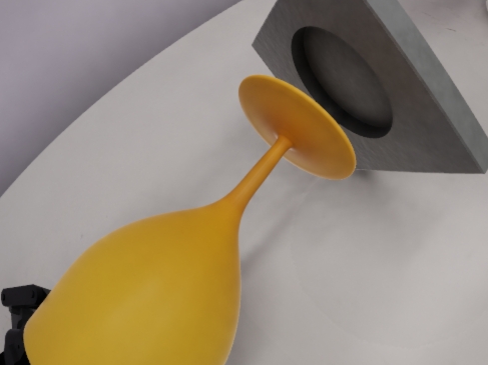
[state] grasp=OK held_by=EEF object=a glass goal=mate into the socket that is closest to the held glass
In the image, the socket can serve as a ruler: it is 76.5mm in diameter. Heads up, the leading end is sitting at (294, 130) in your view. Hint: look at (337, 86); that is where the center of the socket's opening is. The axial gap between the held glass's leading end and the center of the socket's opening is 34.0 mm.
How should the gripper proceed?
Swing the glass's tail end 8° toward the top of the picture and 9° further from the camera, pivoting on its leading end. Move the glass 2.8 mm toward the top of the picture and 5.0 mm nearer to the camera. Then slide it straight in.
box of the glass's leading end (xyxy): [240, 73, 356, 177]
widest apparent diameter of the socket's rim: 137 px
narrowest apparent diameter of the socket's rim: 64 px
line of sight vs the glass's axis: 65°
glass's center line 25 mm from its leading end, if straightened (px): (259, 161)
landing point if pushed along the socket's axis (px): (337, 92)
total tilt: 12°
